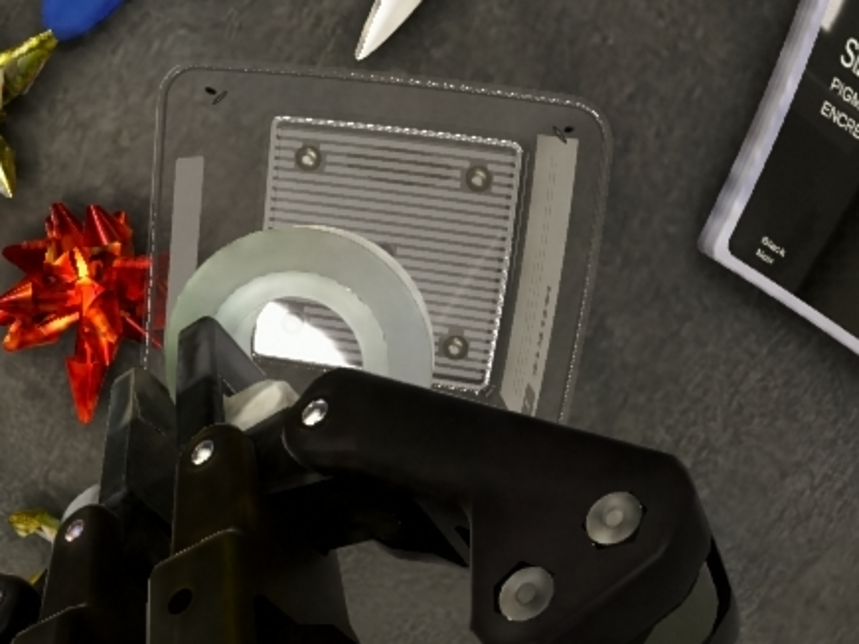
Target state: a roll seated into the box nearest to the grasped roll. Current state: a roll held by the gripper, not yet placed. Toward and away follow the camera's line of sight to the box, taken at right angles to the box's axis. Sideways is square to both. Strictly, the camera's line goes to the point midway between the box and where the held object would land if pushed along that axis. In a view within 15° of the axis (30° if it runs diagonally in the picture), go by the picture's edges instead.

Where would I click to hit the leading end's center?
(310, 349)
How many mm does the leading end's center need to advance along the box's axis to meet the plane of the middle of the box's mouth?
Hard to tell from nearly end-on: probably 0 to 14 mm. A side view would settle it.
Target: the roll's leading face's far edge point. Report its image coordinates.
(254, 452)
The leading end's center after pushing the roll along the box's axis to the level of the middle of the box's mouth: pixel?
(315, 341)
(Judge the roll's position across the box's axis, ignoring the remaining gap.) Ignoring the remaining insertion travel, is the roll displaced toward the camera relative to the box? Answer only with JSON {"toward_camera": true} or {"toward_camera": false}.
{"toward_camera": false}
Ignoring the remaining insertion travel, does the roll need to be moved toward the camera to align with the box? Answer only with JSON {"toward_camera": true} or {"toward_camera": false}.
{"toward_camera": true}
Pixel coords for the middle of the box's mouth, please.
(360, 305)
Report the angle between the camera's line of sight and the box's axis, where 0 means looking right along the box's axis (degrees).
13
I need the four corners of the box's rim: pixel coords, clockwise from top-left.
(166, 66), (606, 112), (529, 536), (141, 465)
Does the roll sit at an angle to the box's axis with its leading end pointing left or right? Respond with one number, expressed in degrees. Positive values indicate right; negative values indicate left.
+3
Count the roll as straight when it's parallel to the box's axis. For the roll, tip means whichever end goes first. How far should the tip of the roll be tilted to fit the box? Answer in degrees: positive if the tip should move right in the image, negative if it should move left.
-3°
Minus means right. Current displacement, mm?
5.1 mm
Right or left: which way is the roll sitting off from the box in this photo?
left
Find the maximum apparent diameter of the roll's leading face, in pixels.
246
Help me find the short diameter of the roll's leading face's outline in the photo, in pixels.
237
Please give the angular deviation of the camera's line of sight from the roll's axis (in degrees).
13
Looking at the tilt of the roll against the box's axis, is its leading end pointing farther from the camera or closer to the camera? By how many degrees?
5° farther
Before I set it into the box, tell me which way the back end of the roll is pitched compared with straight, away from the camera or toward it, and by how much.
Toward the camera by 5°
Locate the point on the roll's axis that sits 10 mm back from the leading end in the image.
(302, 357)
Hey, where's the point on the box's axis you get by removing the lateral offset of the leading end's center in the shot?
(357, 312)
